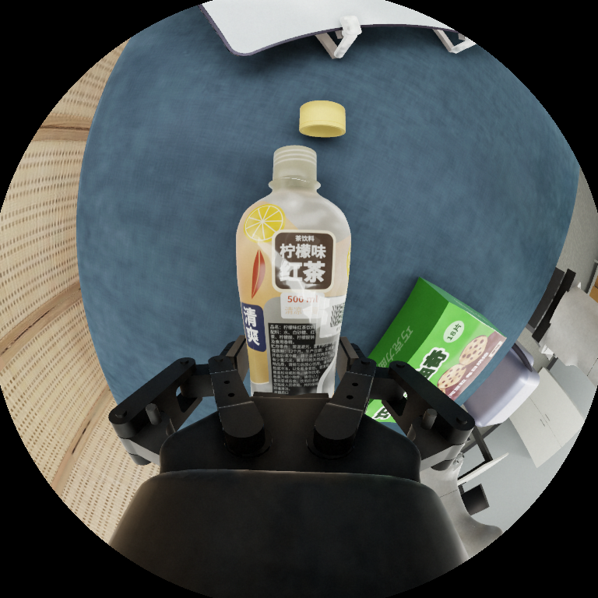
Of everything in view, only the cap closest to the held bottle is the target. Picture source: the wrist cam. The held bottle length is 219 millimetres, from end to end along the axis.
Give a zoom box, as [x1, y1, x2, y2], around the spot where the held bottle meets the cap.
[160, 60, 400, 300]
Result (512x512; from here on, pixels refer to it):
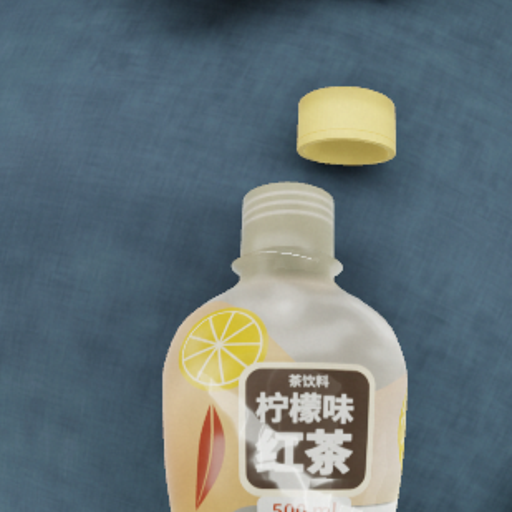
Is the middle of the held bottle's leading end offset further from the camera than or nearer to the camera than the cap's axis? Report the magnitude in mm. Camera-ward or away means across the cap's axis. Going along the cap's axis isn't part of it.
nearer, 13.7 mm
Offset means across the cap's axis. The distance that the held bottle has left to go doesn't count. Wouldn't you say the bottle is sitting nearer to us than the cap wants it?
Yes
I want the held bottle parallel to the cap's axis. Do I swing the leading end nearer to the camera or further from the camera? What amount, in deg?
nearer, 16 deg
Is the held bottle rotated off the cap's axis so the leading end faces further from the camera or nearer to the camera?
further
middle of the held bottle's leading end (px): [288, 203]
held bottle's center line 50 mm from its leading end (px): [285, 369]
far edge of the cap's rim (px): [344, 163]
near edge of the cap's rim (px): [349, 140]
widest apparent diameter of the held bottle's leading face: 91 px
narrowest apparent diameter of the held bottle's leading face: 39 px
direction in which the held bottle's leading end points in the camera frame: [0.01, -0.98, -0.20]
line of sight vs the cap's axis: 72 deg
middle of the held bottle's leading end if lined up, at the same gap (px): [345, 212]
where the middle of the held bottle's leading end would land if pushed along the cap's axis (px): [289, 138]
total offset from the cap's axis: 21.9 mm
